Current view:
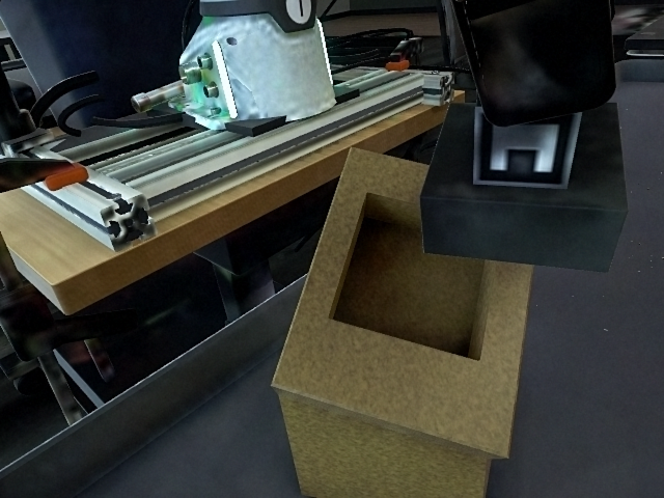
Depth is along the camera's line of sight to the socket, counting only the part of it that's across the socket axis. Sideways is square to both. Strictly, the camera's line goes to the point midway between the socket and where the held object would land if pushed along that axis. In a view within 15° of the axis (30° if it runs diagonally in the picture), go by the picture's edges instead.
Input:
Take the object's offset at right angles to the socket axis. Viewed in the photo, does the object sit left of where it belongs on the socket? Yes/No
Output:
No
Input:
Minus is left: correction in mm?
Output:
-14.7 mm
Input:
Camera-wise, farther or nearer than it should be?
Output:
Farther
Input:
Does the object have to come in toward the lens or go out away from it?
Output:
in
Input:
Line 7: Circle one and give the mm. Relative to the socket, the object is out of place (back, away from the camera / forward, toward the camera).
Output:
Back, away from the camera, 19.4 mm
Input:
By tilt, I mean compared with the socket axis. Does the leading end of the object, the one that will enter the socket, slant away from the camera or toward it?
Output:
toward
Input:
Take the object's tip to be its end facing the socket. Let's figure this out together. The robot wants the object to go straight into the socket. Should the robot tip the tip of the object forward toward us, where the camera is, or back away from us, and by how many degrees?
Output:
Back away from us, 12.3 degrees.
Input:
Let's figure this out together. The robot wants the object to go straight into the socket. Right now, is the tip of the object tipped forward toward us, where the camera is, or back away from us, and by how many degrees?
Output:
Forward toward us, 12.3 degrees.
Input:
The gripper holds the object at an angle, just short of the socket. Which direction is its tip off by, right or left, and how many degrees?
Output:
Right, 19.9 degrees
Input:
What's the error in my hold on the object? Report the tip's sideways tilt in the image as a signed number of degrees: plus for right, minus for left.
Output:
19.9°
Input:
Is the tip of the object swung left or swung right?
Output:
It's swung right.
